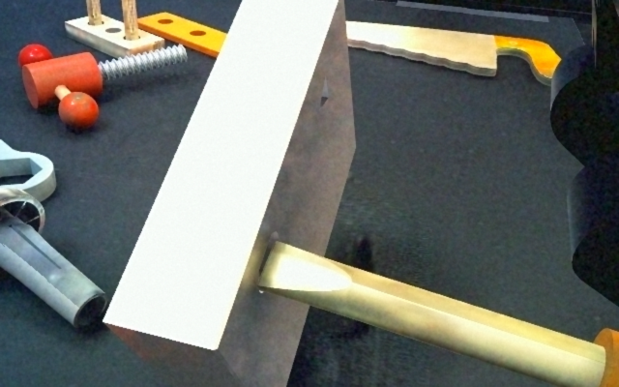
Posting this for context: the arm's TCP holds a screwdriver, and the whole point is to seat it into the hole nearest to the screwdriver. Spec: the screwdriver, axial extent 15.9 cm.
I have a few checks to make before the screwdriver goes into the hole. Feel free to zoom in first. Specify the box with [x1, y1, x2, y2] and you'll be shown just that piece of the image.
[210, 100, 480, 370]
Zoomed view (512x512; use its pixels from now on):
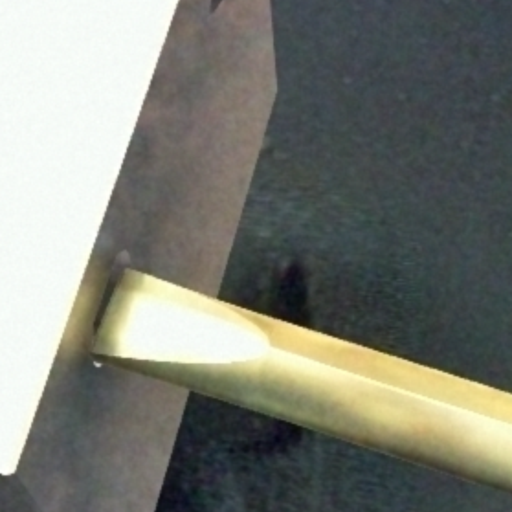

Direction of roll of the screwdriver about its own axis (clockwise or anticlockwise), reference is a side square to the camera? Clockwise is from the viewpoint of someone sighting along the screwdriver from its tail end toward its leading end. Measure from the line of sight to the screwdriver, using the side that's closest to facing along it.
clockwise

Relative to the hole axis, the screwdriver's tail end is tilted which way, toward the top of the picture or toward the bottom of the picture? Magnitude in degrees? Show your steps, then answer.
Leading end at [106, 313]
30 mm back along its center line: [340, 388]
If it were straight, that would be at [345, 365]
The difference has a component of 23.9 px toward the bottom of the picture
At about 8.45 px/mm, that's 23.9 / 8.45 = 2.8 mm
Its tail end leans asin(2.8 / 30) = 5° that way, so its leading end points toward the top of the picture
So: down, 5°

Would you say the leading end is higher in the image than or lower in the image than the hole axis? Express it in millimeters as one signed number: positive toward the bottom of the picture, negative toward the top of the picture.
0.7

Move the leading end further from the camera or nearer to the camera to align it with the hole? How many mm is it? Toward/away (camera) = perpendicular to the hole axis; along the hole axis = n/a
further, 6.1 mm

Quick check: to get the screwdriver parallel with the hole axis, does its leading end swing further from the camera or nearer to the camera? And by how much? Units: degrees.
further, 4°

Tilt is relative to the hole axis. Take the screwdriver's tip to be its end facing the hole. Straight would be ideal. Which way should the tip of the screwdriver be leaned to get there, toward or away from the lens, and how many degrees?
Away from the lens, 4°
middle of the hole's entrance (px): [112, 308]
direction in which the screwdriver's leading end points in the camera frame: [-0.94, -0.29, 0.17]
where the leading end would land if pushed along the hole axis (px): [98, 311]
